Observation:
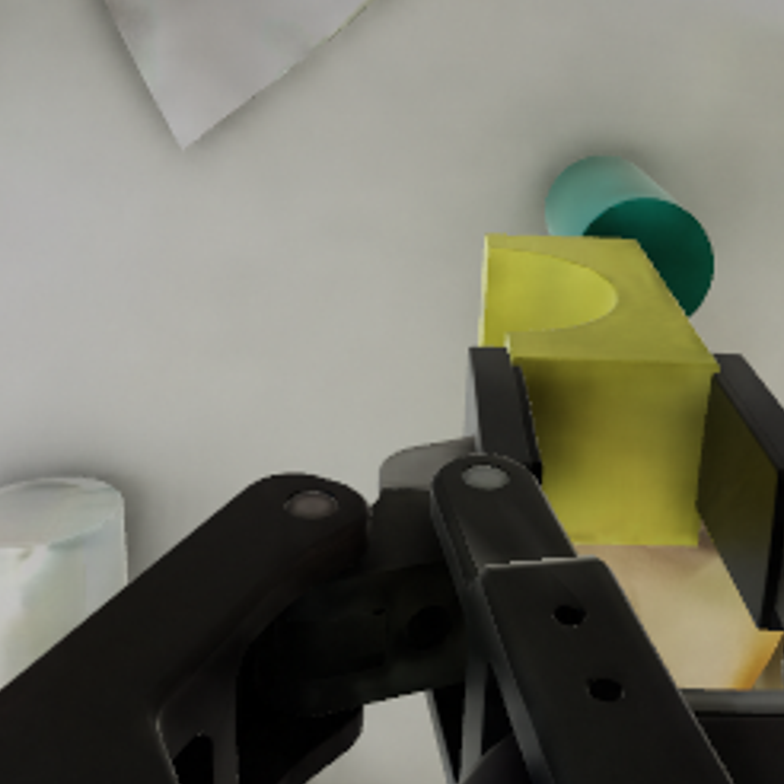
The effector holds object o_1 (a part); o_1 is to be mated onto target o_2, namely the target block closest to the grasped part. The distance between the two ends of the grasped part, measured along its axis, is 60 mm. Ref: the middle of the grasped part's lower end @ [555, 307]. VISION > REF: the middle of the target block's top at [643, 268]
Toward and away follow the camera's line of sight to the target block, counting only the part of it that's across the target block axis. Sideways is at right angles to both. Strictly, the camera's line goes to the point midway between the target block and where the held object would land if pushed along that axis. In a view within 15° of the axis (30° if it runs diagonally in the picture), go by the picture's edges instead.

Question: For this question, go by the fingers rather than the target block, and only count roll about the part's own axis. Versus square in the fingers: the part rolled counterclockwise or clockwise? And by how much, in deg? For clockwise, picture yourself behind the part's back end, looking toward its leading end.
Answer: 0°

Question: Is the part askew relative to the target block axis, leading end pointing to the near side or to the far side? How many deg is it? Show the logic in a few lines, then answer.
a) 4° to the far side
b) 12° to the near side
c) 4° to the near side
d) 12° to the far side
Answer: Leading end at [555, 307]
50 mm back along its center line: [596, 422]
If it were straight, that would be at [591, 398]
The difference has a component of 23.9 px to the far side
At about 6.24 px/mm, that's 23.9 / 6.24 = 3.8 mm
Its back end leans asin(3.8 / 50) = 4° that way, so its leading end points to the near side
=> c

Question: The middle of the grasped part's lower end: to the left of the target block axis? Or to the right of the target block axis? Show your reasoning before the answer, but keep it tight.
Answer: Leading end at [555, 307], target block at [643, 268]
Gap along the axis ≈ 3.6 mm
Pushed straight on, it lands at [553, 301]
Its miss has a component of 95.3 px left
Scale that way ≈ 5.06 px/mm
Offset = 95.3 / 5.06 = 18.8 mm
=> Left
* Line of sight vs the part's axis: 22°
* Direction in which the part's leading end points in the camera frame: [-0.05, -0.27, 0.96]
